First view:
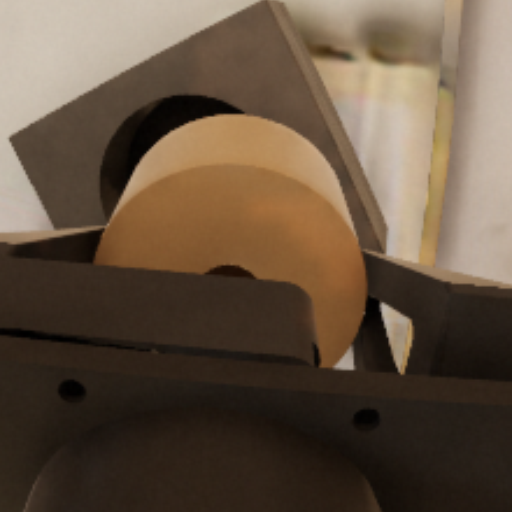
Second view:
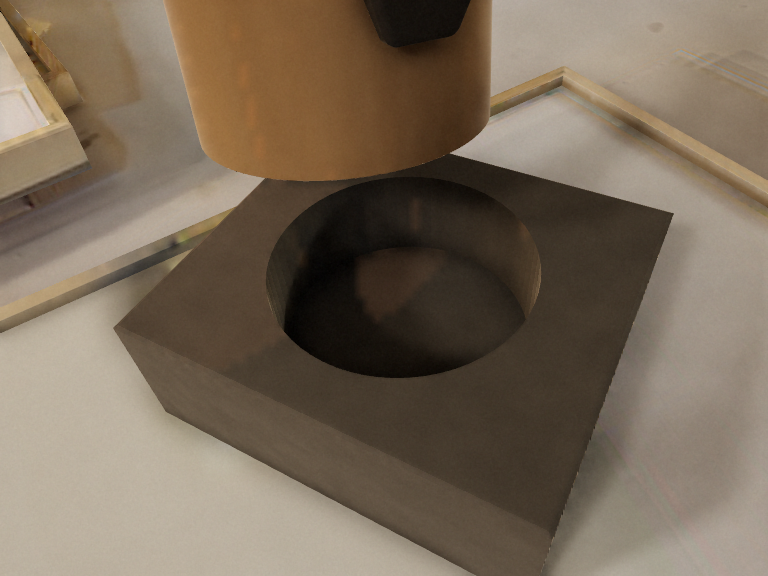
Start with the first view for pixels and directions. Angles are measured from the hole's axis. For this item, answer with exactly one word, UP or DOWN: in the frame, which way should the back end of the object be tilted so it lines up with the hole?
UP
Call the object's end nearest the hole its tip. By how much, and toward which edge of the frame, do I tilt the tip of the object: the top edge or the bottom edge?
6° toward the bottom edge
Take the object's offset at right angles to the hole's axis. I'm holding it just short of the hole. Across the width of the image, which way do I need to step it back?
To the left.
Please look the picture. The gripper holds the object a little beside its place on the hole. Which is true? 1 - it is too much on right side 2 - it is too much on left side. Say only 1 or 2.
1
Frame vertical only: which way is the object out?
Toward the bottom
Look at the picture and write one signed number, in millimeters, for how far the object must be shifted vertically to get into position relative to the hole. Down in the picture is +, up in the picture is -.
-1 mm
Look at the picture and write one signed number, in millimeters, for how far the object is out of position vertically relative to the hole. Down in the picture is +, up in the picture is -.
+1 mm
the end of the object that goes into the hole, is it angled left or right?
left
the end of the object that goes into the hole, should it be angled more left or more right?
right
